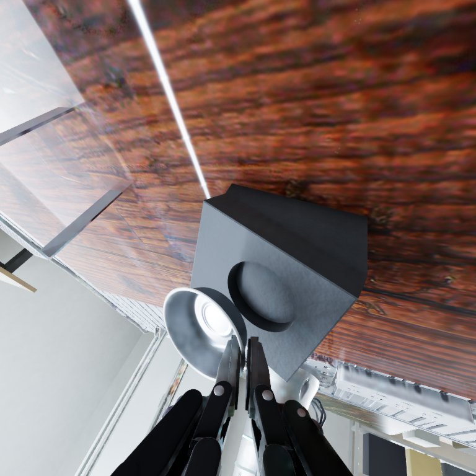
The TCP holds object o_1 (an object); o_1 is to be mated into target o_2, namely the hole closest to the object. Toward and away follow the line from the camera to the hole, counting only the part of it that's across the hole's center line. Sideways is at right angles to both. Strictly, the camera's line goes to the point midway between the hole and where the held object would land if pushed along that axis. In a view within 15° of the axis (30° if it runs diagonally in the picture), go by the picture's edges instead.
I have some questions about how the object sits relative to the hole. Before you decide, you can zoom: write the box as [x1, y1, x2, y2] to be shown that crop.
[160, 220, 340, 400]
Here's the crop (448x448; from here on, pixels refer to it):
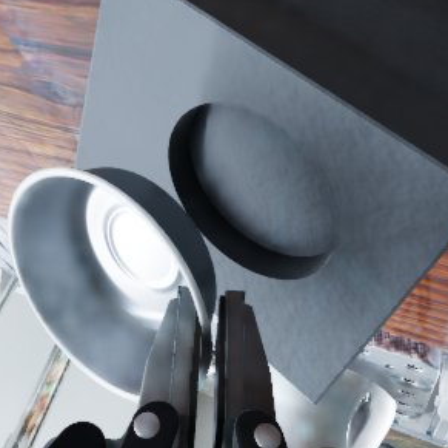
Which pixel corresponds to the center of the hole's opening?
[244, 193]
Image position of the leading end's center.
[143, 247]
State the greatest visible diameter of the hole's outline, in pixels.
206 px
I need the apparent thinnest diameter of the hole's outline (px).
132 px
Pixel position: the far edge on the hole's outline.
[200, 232]
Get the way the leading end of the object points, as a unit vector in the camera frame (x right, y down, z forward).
[0.54, -0.28, 0.79]
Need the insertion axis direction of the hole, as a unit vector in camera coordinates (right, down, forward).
[0.61, -0.35, 0.72]
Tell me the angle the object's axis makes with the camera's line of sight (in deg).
53.0°
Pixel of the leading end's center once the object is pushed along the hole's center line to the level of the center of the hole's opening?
[208, 188]
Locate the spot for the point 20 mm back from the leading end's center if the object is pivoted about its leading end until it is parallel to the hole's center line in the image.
[97, 288]
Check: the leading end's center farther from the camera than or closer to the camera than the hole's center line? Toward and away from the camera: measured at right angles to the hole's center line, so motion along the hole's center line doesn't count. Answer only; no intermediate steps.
farther
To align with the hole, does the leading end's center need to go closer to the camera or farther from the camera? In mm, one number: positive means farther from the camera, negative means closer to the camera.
-12.9
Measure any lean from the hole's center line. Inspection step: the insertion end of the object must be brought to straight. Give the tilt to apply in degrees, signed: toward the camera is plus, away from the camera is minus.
6.8°
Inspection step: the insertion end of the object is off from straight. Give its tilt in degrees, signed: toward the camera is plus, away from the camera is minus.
-6.8°
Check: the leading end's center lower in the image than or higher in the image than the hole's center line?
higher
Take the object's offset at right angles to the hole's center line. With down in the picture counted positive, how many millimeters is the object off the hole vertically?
-9.8 mm
